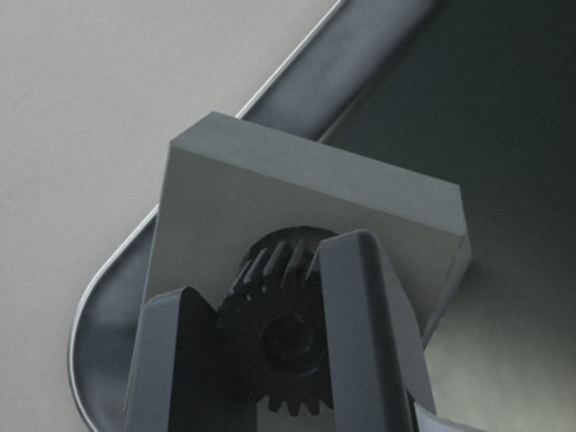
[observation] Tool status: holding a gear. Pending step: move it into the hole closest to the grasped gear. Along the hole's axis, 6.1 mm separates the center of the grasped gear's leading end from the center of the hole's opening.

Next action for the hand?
Swing the gear's tail end 5 degrees farther from the camera, pivoting on its leading end. Shift the gear 1.6 mm farther from the camera. Then guide it straight in.
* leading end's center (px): (305, 307)
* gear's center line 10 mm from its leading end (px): (294, 339)
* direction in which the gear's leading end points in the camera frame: [0.18, -0.29, 0.94]
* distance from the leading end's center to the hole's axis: 1.6 mm
